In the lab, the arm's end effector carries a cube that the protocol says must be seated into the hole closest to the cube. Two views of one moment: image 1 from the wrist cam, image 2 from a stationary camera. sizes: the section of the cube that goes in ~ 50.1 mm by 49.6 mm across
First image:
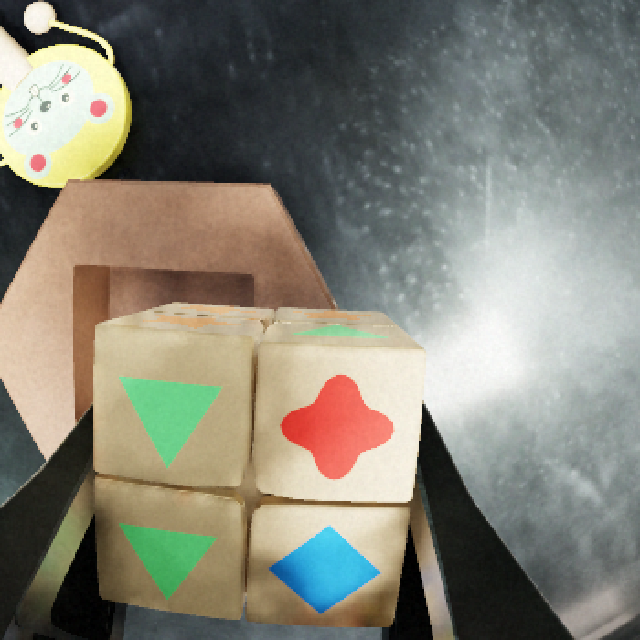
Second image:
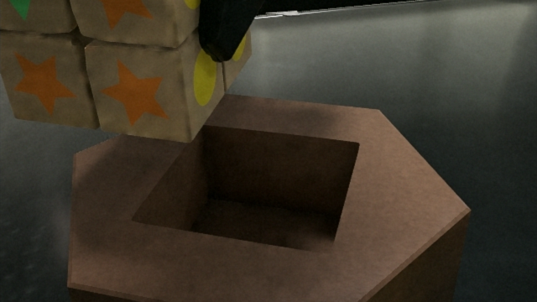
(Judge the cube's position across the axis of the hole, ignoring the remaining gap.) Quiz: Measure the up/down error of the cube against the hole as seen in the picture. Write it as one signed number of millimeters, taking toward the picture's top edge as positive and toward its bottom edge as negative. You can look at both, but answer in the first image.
-5 mm

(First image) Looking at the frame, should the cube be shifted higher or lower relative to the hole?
Higher

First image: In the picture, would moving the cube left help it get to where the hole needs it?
Yes

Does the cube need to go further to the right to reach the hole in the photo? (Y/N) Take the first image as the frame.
N

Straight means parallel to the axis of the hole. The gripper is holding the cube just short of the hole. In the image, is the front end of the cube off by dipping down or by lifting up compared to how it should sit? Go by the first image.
down

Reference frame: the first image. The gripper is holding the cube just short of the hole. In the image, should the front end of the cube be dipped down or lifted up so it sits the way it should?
up
